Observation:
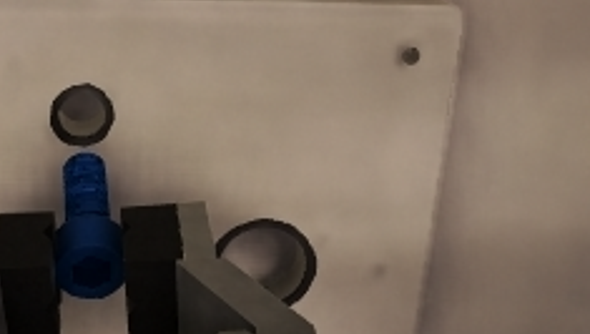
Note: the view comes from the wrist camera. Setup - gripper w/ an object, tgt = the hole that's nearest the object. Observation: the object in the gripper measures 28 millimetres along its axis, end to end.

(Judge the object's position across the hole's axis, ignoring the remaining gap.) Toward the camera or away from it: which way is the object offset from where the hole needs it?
Away
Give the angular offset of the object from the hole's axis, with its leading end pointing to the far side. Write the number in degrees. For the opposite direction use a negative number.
-17
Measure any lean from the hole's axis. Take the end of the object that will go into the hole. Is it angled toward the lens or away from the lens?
Toward the lens
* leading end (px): (84, 168)
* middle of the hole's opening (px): (82, 115)
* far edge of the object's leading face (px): (85, 184)
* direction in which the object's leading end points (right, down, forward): [-0.02, -0.55, 0.83]
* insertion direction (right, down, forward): [-0.01, -0.29, 0.96]
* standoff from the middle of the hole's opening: 3 mm
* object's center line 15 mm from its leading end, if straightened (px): (86, 200)
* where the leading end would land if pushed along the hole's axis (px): (84, 163)
